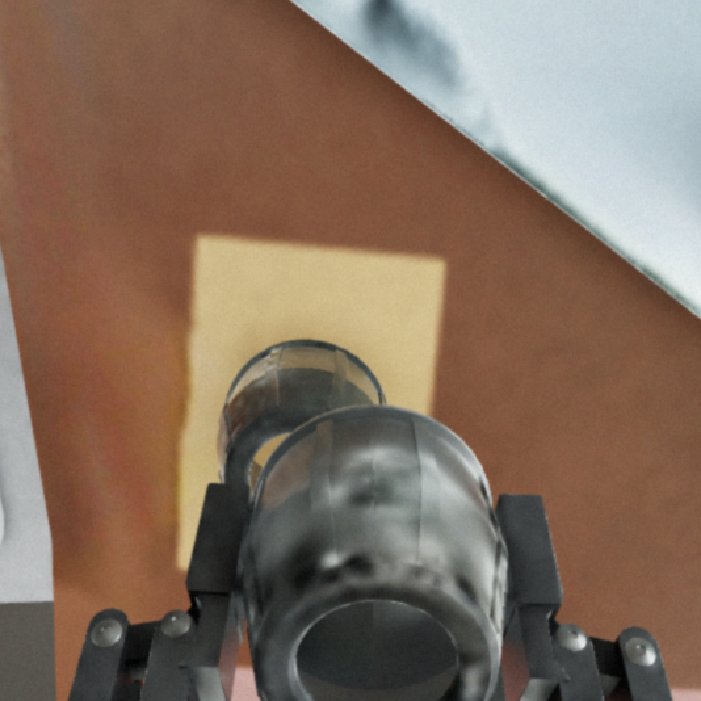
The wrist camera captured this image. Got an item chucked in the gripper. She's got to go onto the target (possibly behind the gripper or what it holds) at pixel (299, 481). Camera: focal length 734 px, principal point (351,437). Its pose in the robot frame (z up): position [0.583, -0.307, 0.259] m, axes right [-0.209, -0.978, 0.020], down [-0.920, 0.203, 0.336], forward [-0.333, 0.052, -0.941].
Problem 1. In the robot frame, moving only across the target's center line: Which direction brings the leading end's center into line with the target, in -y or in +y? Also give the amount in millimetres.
+y, 15.8 mm
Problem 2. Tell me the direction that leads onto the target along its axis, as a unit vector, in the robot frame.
[0.00, 0.00, -1.00]
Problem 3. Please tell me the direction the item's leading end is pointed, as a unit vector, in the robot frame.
[0.04, -0.04, -1.00]
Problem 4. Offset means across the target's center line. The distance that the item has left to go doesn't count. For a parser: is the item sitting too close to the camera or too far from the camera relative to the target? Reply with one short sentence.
It is too close to the camera.
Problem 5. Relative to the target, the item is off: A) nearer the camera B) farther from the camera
A
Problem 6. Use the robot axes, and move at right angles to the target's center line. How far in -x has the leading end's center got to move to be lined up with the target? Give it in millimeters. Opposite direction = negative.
-0.4
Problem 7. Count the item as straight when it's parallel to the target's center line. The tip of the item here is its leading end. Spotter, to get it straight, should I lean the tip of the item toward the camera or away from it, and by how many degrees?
Away from the camera, 3°
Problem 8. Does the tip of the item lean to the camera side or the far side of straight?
It leans to the camera side, by 3°.
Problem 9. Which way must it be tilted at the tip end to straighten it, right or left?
left
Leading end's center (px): (371,514)
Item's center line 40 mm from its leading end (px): (375,646)
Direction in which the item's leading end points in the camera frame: [0.01, -0.38, 0.92]
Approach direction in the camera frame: [-0.02, -0.34, 0.94]
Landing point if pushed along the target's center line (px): (367,469)
